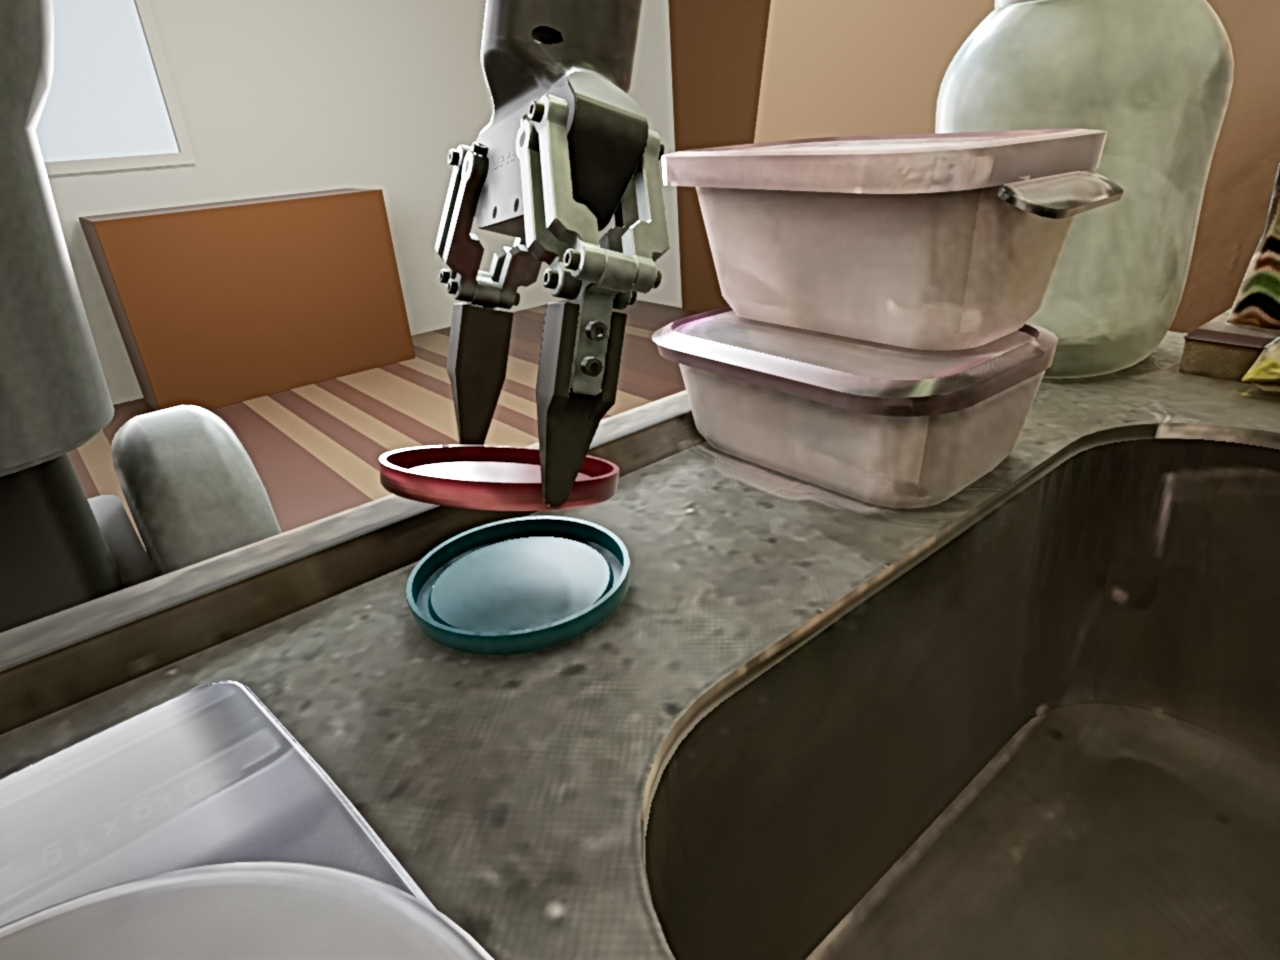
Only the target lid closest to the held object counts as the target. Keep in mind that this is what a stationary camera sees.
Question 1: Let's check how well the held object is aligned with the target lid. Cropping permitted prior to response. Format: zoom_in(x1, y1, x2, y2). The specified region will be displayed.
zoom_in(240, 300, 680, 740)
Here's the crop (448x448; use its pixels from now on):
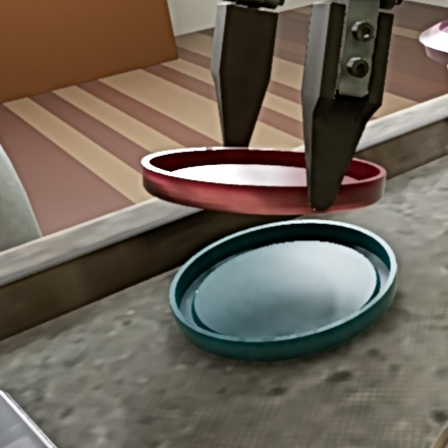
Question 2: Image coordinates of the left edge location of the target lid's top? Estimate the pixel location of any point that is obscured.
(168, 293)
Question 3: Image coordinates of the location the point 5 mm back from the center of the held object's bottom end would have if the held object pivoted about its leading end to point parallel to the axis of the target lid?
(264, 176)
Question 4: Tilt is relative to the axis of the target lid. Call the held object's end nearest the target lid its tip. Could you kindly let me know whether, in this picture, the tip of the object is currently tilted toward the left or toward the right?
The tip is tilted toward the left.
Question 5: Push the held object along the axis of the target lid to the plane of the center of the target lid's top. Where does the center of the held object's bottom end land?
(279, 273)
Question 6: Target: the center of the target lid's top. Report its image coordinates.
(284, 273)
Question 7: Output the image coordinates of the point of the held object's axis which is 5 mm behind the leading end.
(267, 175)
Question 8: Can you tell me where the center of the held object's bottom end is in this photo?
(266, 190)
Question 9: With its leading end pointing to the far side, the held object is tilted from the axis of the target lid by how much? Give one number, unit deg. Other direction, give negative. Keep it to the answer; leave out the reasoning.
-14
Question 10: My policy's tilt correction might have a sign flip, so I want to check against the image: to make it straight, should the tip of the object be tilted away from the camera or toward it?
The tip should be tilted away from the camera.
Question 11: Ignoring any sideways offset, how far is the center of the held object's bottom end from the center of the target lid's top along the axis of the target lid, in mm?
33.5 mm
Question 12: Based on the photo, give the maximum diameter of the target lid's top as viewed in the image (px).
231
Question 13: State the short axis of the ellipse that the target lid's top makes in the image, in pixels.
117
